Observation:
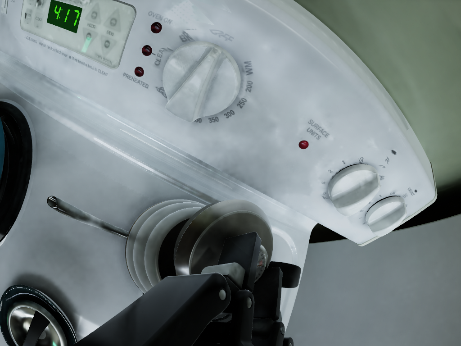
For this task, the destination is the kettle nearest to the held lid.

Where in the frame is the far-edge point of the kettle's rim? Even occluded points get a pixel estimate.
(246, 266)
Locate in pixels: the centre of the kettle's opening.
(205, 261)
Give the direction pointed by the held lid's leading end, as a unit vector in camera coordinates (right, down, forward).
[-0.55, -0.05, 0.84]
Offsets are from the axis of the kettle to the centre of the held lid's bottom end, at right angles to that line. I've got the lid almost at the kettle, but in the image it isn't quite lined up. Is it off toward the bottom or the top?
top
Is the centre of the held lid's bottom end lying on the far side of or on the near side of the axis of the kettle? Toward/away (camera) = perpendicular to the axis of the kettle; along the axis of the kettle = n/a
Far side
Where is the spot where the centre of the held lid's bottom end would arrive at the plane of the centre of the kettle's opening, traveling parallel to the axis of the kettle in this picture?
(212, 249)
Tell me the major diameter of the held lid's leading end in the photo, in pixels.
100
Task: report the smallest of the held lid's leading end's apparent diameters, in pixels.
80
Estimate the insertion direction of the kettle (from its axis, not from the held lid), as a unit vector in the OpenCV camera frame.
[-0.44, 0.31, 0.84]
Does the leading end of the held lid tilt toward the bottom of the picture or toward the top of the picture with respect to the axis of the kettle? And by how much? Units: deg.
17.9 degrees up
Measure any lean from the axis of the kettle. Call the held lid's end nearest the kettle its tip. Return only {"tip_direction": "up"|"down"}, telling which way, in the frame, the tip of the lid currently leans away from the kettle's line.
{"tip_direction": "up"}
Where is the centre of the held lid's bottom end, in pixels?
(223, 250)
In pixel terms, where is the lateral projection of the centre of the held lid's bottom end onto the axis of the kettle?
(215, 264)
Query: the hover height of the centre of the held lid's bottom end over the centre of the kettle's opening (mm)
22.7
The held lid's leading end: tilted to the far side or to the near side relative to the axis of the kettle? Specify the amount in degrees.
12.4 degrees to the near side
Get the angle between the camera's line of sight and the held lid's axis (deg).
38.9
